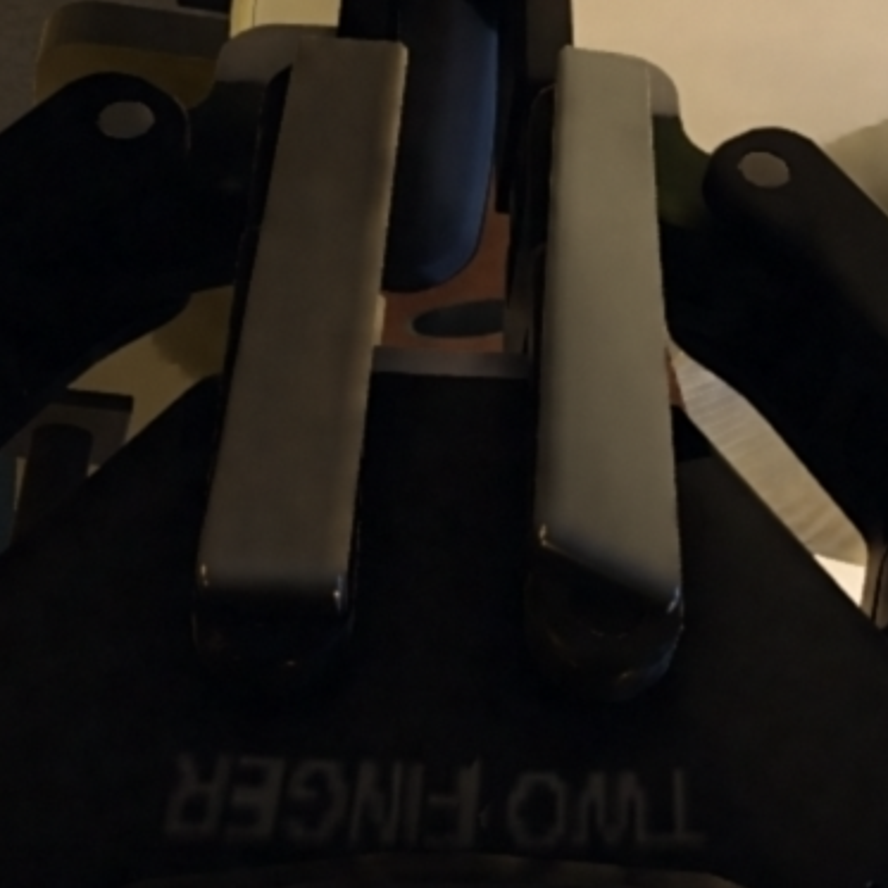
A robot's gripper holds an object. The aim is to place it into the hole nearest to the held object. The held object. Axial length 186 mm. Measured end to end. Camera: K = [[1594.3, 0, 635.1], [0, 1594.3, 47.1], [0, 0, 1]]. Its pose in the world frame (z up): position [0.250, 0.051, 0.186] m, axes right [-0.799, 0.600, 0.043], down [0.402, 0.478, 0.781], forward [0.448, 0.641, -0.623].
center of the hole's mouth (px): (478, 318)
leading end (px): (412, 288)
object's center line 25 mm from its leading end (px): (425, 187)
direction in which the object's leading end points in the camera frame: [-0.17, 0.69, 0.70]
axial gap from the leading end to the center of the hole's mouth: 17.4 mm
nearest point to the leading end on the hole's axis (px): (493, 265)
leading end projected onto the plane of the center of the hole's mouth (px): (401, 341)
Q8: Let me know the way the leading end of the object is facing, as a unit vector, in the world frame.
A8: [0.73, 0.68, 0.10]
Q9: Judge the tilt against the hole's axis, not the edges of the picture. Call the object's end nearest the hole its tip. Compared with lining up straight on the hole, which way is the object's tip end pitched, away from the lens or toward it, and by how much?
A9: Toward the lens, 5.1°
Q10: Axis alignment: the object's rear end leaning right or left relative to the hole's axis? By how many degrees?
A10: 2.5° left
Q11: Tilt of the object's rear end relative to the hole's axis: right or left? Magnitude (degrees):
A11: 2.5° left
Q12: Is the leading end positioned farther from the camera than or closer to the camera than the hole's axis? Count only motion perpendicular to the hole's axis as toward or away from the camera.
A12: closer
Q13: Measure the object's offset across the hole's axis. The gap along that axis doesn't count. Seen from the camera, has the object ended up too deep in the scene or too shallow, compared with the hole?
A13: Too shallow
